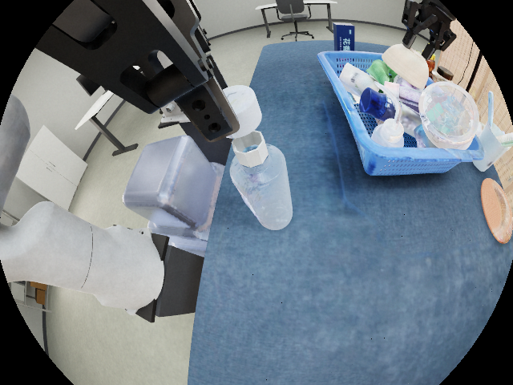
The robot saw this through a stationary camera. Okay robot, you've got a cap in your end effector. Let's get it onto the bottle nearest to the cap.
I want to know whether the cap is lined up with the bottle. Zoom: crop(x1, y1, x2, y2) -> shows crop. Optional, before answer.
crop(190, 100, 290, 200)
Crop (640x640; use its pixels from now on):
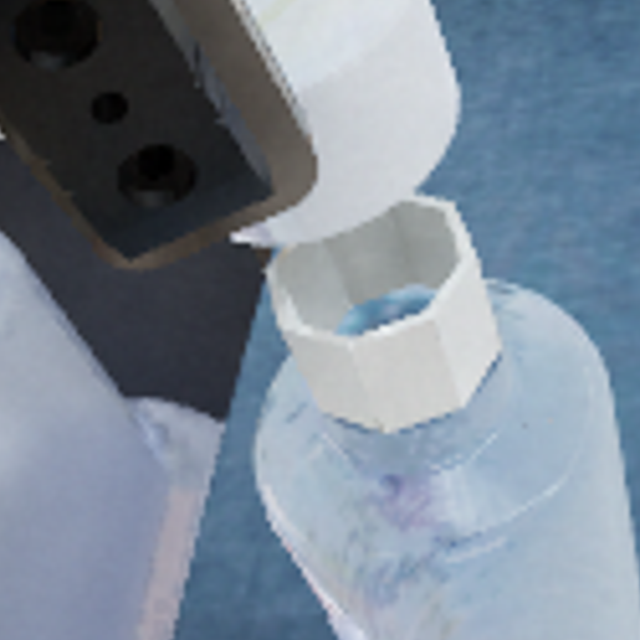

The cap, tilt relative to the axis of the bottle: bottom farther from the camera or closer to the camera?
farther

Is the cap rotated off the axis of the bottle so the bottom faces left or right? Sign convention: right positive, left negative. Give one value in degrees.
2
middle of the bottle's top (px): (367, 263)
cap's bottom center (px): (317, 135)
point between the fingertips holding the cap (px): (175, 54)
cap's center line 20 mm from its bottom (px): (254, 5)
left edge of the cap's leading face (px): (185, 197)
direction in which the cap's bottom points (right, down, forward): [0.25, 0.36, 0.90]
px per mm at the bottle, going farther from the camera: 5.4
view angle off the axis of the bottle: 47°
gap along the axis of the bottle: 21.0 mm
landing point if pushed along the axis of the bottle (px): (369, 261)
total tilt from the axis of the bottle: 6°
